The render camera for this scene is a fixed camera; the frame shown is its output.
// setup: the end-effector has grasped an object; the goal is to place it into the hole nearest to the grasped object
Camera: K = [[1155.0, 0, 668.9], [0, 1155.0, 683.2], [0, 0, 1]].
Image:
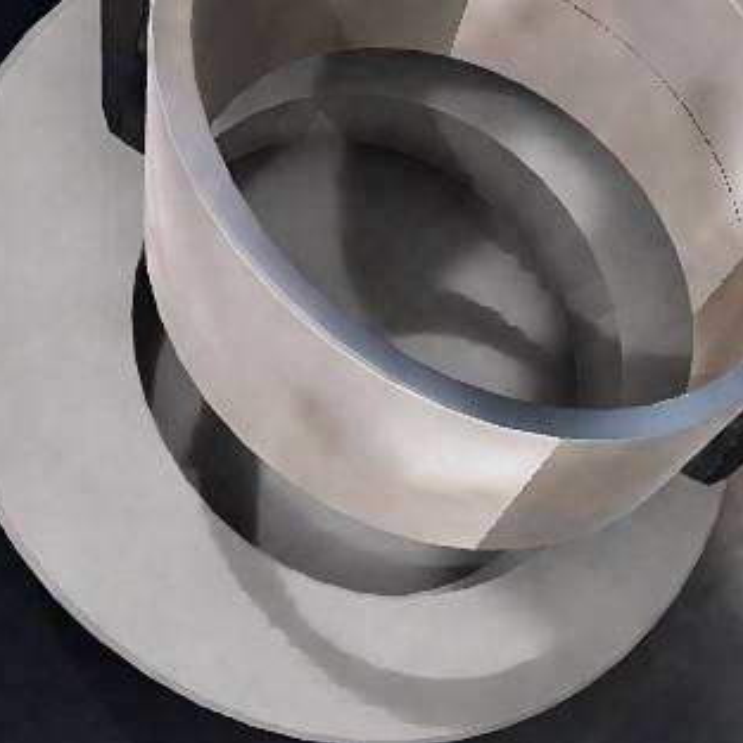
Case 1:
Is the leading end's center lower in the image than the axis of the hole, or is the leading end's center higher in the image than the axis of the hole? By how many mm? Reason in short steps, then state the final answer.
Leading end at [458, 279], hole at [401, 351]
Gap along the axis ≈ 21.8 mm
Pushed straight in, it lands at [386, 336]
Its miss has a component of 12.8 px toward the top of the picture
Scale that way ≈ 10.91 px/mm
Offset = 12.8 / 10.91 = 1.2 mm
Final answer: higher, 1.2 mm
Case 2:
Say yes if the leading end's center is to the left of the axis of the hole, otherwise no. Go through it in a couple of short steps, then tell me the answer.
Leading end at [458, 279], hole at [401, 351]
Gap along the axis ≈ 21.8 mm
Pushed straight in, it lands at [386, 336]
Its miss has a component of 15.2 px to the left
Scale that way ≈ 10.71 px/mm
Offset = 15.2 / 10.71 = 1.4 mm
Final answer: yes
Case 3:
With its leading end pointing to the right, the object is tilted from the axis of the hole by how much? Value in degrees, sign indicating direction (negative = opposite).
2
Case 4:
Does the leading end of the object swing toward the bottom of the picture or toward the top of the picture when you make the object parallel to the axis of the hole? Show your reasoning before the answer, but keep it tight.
Leading end at [458, 279]
10 mm back along its center line: [495, 201]
If it were straight, that would be at [503, 244]
The difference has a component of 43.9 px toward the top of the picture
At about 14.9 px/mm, that's 43.9 / 14.9 = 2.9 mm
Its back end leans asin(2.9 / 10) = 17° that way, so its leading end points toward the bottom of the picture
Final answer: up
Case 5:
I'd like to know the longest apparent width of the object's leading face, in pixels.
610 px
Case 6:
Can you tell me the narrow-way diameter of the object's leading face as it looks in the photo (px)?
479 px
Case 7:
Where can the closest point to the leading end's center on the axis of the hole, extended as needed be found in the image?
[476, 297]
